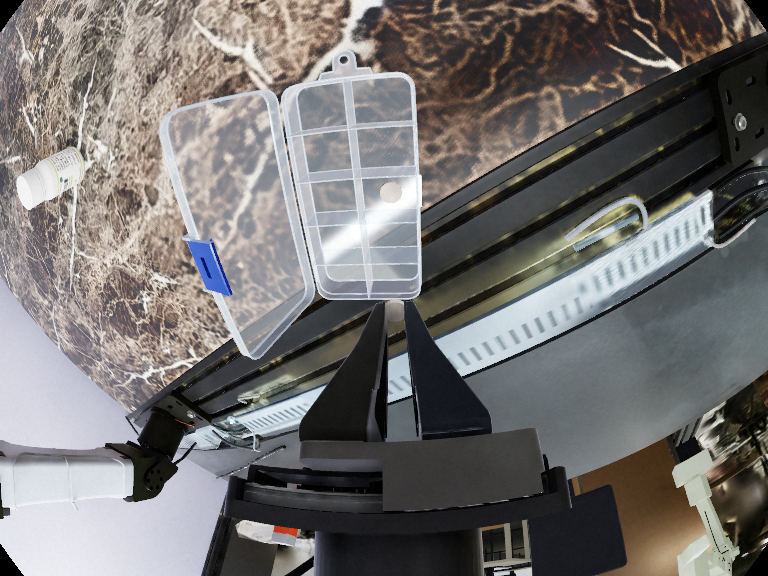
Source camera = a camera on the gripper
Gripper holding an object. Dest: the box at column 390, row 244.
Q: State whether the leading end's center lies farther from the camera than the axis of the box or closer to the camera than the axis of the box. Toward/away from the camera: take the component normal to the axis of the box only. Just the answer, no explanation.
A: farther
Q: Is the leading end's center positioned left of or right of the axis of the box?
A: right
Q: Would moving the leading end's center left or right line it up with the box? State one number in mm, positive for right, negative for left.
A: -6.1
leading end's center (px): (395, 307)
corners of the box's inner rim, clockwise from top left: (360, 224), (417, 222), (418, 262), (365, 263)
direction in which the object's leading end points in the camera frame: [0.00, -0.59, 0.81]
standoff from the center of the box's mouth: 30.9 mm
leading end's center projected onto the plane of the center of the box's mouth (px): (398, 272)
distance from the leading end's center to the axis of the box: 18.5 mm
